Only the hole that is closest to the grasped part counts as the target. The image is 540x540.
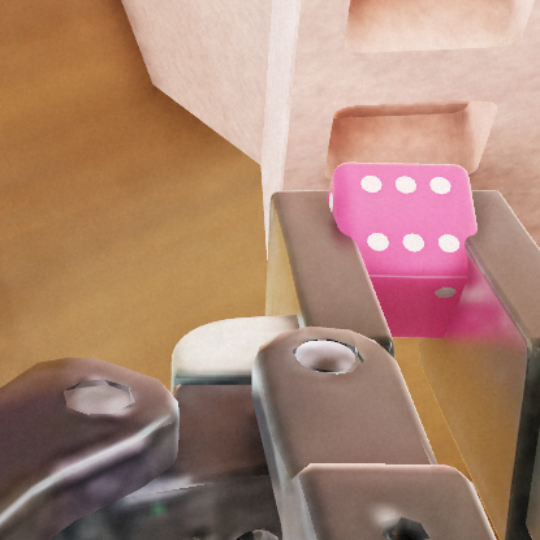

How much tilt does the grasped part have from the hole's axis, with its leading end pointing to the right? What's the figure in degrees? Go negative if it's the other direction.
-1
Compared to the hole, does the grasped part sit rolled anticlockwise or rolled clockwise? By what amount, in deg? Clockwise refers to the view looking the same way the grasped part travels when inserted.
Clockwise, 5°
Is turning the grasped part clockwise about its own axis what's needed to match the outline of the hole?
No
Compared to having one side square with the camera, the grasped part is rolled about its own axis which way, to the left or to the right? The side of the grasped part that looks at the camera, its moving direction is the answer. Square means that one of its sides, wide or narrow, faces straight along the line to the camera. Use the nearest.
Right
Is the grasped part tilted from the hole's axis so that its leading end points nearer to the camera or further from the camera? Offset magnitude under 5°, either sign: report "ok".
Further
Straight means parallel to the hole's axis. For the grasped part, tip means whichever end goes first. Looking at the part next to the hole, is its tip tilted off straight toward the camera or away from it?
Its tip is tilted off away from the camera.
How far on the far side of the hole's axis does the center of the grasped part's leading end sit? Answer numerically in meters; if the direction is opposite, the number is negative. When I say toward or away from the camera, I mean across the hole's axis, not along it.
-0.0036
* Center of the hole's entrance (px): [407, 142]
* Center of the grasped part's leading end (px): [389, 195]
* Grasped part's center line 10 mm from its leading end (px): [399, 275]
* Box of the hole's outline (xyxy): [323, 99, 501, 181]
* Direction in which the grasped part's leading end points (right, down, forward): [0.02, -0.81, 0.58]
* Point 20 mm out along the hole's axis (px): [427, 309]
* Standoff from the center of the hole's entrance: 0.0080 m
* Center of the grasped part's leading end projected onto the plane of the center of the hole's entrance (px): [382, 130]
